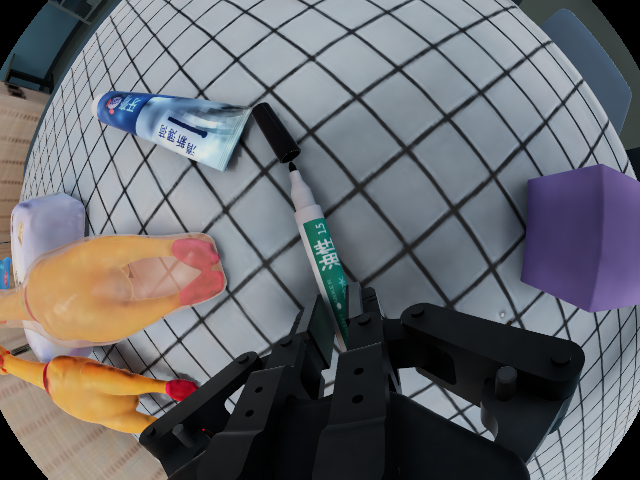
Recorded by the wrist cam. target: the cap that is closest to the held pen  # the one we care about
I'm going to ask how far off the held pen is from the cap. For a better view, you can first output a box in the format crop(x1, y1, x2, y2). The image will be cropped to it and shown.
crop(240, 130, 340, 230)
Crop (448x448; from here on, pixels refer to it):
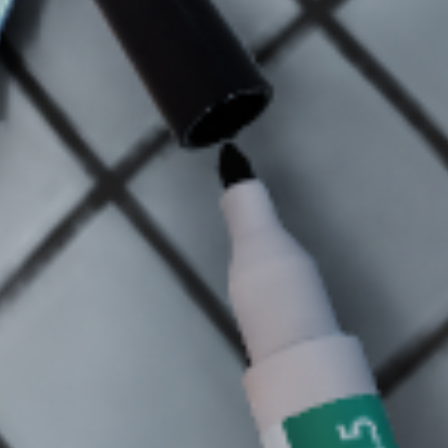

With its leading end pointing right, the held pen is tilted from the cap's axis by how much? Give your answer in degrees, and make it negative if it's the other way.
11.3

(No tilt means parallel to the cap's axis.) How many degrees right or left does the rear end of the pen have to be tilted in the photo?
11.3° right.

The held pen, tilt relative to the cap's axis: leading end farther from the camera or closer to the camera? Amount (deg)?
9.4° farther

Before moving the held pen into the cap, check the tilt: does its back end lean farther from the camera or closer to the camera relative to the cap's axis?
Closer

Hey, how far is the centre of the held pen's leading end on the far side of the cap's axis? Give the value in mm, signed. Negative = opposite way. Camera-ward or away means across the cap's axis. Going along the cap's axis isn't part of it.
-2.1

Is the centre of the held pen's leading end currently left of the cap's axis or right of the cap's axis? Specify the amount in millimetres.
2.1 mm left
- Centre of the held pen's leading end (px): [226, 146]
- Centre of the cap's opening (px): [227, 119]
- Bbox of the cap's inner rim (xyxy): [188, 91, 266, 145]
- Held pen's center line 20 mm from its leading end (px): [272, 278]
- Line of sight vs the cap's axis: 69.4°
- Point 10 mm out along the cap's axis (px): [265, 177]
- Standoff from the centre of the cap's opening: 4.0 mm
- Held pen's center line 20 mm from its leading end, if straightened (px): [304, 270]
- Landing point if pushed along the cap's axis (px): [211, 122]
